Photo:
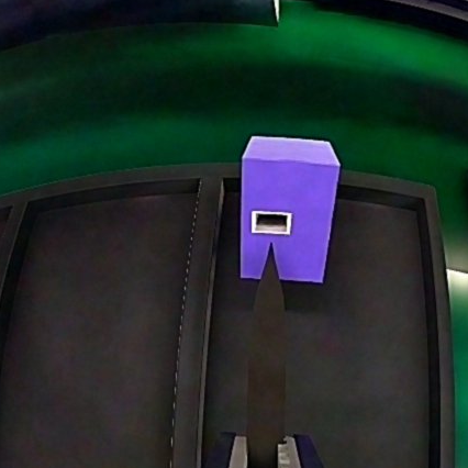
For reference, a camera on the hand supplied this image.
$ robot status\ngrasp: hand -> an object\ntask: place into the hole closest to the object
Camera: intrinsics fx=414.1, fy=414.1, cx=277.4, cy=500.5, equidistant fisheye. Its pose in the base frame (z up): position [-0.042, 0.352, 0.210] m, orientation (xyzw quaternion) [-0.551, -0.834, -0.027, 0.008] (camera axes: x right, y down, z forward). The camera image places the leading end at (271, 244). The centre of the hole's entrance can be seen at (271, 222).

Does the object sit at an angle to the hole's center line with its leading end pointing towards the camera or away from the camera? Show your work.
If it were straight, the object would be seen about 25° from end-on
It's seen about 30° from end-on
Its tail end leans 30 - 25 = 5° away from the camera, so its leading end points towards the camera
Final answer: Towards

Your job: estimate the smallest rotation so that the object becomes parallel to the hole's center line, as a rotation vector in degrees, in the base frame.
[2, -5, 0]

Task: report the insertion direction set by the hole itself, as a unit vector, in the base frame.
[-0.80, -0.30, -0.53]

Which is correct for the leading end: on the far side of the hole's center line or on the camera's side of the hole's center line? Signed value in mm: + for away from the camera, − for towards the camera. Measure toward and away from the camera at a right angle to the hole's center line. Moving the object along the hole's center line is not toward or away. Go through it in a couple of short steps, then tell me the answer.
Leading end at (271, 244), hole at (271, 222)
Gap along the axis ≈ 2.7 mm
Pushed straight in, it lands at (271, 241)
Its miss has a component of 18.4 px away from the camera
Scale that way ≈ 2.46 px/mm
Offset = 18.4 / 2.46 = 7.5 mm
Final answer: 7.5

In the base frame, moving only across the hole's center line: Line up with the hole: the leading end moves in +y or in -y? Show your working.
Move right ≈ -0.7 mm, along [-0.34, 0.94, -0.02]
Move away from the camera ≈ -7.5 mm, along [0.50, 0.16, -0.85]
y: -0.7 × 0.94 + -7.5 × 0.16 = -1.9 mm
Final answer: -y

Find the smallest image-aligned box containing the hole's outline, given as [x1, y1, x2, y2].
[255, 213, 287, 232]

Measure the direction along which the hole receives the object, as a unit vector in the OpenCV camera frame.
[0.02, -0.87, 0.50]

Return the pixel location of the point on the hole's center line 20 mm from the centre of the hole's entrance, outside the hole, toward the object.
(269, 245)

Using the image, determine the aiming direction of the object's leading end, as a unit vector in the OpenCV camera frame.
[0.02, -0.91, 0.41]
